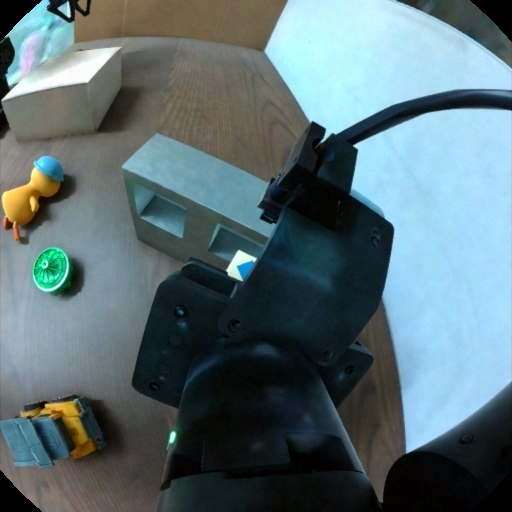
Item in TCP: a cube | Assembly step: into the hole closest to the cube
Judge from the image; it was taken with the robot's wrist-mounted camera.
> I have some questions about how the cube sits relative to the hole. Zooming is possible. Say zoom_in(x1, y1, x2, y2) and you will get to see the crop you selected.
zoom_in(170, 140, 350, 320)
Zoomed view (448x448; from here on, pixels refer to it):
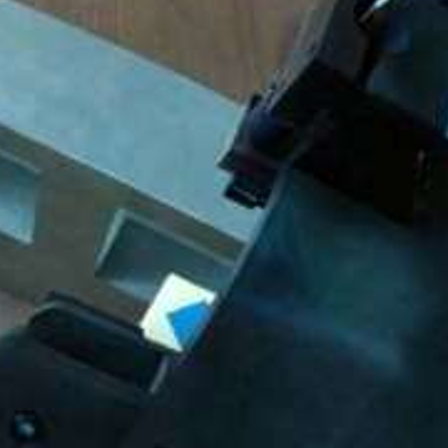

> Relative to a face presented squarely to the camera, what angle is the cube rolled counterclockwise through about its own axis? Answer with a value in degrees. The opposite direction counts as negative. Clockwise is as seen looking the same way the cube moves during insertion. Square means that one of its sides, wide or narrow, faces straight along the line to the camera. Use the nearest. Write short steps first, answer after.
Across its leading end, its midline runs from (152, 302) to (288, 363)
Square to the camera, that would run from (150, 308) to (293, 359)
So it's rolled about 11° clockwise
Final answer: -11

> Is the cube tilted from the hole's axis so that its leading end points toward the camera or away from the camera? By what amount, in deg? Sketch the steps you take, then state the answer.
If it were straight, the cube would be seen about 65° from end-on
It's seen about 66° from end-on
Its rear end leans 66 - 65 = 1° away from the camera, so its leading end points toward the camera
Final answer: toward, 1 deg

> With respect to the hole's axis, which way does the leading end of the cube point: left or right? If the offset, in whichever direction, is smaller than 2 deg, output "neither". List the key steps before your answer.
Leading end at (221, 334)
10 mm back along its center line: (212, 361)
If it were straight, that would be at (212, 361)
The difference has a component of 0.2 px right
At about 3.15 px/mm, that's 0.2 / 3.15 = 0.1 mm
Its rear end leans asin(0.1 / 10) = 1° that way, so its leading end points left
Final answer: neither
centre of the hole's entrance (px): (172, 277)
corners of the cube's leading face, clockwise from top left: (171, 271), (322, 342), (260, 381), (138, 327)
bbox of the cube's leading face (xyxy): [138, 271, 322, 381]
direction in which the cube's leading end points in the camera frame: [0.32, -0.83, 0.46]
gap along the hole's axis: 13.5 mm
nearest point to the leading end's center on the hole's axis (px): (157, 310)
